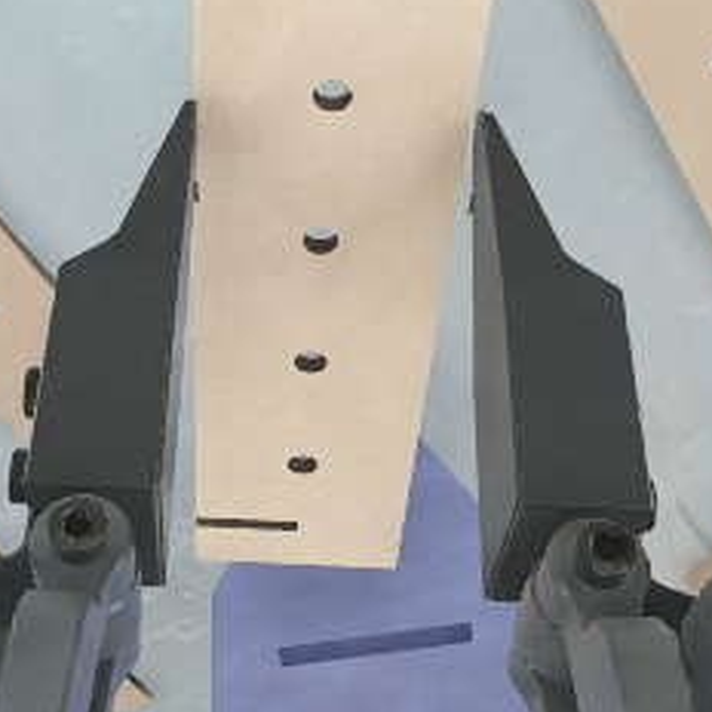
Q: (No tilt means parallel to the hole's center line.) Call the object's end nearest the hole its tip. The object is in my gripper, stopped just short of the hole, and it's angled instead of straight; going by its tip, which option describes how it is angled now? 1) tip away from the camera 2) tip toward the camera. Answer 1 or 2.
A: 1
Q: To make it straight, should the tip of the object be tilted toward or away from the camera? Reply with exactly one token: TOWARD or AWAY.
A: TOWARD
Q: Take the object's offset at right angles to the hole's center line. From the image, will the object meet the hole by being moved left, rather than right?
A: No
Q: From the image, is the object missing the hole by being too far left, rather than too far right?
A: Yes
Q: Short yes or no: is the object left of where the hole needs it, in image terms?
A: Yes
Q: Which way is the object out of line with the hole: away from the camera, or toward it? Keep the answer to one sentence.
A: It is out of line away from the camera.
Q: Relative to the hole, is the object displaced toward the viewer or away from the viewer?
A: Away from the viewer
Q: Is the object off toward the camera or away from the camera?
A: away from the camera
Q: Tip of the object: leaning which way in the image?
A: Left
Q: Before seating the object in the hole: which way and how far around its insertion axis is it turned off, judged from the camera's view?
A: clockwise 4°
